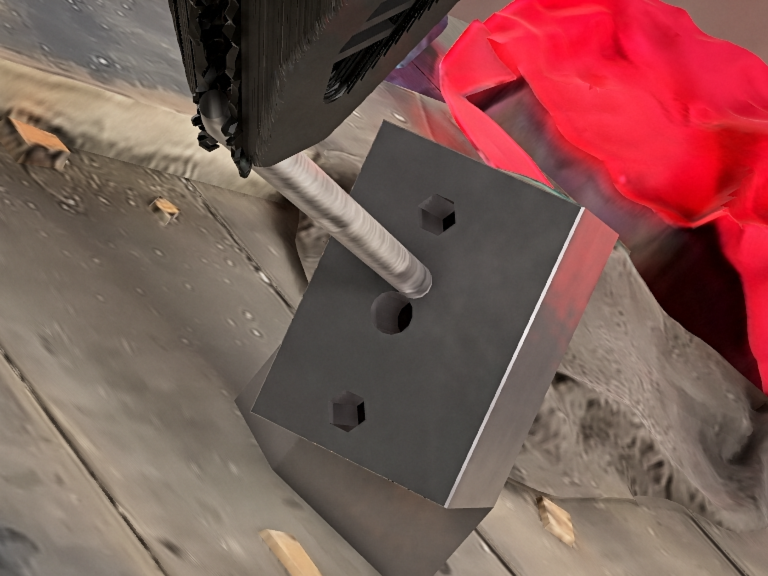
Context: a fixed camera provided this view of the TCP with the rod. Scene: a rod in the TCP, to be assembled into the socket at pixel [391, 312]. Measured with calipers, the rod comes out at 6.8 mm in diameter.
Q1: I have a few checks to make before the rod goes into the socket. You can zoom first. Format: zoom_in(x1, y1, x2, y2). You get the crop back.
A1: zoom_in(320, 230, 480, 390)
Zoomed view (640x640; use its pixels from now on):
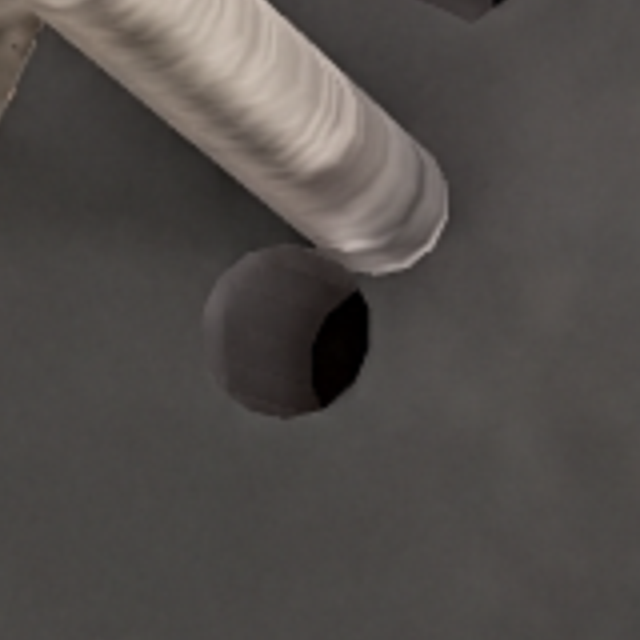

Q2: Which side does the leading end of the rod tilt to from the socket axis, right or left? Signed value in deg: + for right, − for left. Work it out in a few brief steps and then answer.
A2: Leading end at (377, 203)
30 mm back along its center line: (240, 83)
If it were straight, that would be at (213, 137)
The difference has a component of 26.6 px right
At about 22.22 px/mm, that's 26.6 / 22.22 = 1.2 mm
Its tail end leans asin(1.2 / 30) = 2° that way, so its leading end points left
Answer: -2

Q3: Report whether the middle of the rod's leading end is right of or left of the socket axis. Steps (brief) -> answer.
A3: Leading end at (377, 203), socket at (285, 331)
Gap along the axis ≈ 2.1 mm
Pushed straight in, it lands at (387, 207)
Its miss has a component of 102.0 px right
Scale that way ≈ 20.57 px/mm
Offset = 102.0 / 20.57 = 5.0 mm
Answer: Right

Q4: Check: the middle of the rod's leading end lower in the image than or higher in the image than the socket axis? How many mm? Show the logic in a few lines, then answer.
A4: Leading end at (377, 203), socket at (285, 331)
Gap along the axis ≈ 2.1 mm
Pushed straight in, it lands at (387, 207)
Its miss has a component of 120.9 px up in the image
Scale that way ≈ 21.1 px/mm
Offset = 120.9 / 21.1 = 5.7 mm
Answer: Higher, 5.7 mm

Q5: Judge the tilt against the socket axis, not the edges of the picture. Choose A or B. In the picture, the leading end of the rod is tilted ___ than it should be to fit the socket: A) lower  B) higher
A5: A

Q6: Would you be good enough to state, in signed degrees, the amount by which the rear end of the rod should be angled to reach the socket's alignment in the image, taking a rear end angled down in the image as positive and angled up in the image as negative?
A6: +5°

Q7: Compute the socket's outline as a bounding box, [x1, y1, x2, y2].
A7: [202, 244, 369, 417]

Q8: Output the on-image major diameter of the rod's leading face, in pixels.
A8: 145 px

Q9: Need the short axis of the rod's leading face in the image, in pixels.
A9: 136 px

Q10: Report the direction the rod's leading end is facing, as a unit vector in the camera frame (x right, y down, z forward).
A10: [0.21, 0.17, 0.96]

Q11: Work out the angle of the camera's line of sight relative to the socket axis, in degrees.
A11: 15 degrees
